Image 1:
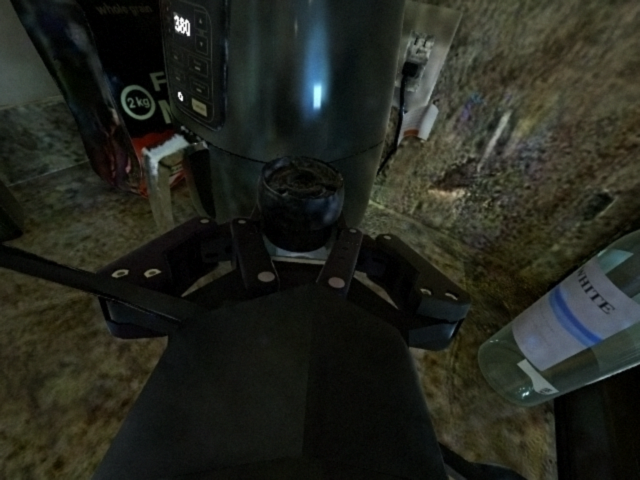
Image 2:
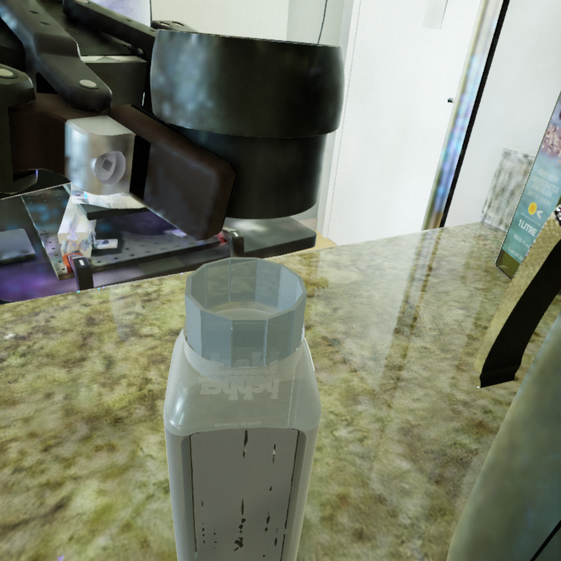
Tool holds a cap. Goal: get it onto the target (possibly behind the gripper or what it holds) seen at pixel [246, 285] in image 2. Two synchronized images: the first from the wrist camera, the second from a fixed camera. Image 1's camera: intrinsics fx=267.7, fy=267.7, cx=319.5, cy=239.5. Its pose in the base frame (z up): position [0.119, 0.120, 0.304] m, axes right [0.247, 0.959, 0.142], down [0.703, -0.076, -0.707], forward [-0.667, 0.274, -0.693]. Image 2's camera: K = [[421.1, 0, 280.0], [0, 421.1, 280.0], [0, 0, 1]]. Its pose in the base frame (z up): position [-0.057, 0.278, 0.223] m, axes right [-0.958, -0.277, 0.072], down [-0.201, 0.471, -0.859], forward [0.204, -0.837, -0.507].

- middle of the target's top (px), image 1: (302, 252)
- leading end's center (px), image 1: (297, 229)
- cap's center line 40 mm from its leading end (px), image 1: (303, 178)
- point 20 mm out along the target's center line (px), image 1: (304, 234)
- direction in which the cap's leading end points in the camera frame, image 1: [-0.13, 0.71, 0.69]
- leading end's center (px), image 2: (244, 191)
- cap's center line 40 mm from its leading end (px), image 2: (250, 47)
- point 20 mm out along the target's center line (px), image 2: (248, 230)
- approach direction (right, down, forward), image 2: [-0.07, 0.86, 0.51]
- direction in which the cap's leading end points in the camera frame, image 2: [-0.08, 0.86, 0.50]
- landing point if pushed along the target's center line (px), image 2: (241, 273)
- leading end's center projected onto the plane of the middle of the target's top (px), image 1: (294, 257)
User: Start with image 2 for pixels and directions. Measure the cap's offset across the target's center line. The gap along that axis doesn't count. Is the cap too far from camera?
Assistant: Yes
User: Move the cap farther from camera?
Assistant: No
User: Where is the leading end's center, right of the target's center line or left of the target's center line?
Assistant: left
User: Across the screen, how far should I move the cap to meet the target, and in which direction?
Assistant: 1.6 mm to the right
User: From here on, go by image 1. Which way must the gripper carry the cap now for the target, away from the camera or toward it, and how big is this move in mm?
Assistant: Away from the camera, 5.8 mm.
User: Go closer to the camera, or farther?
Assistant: Farther.
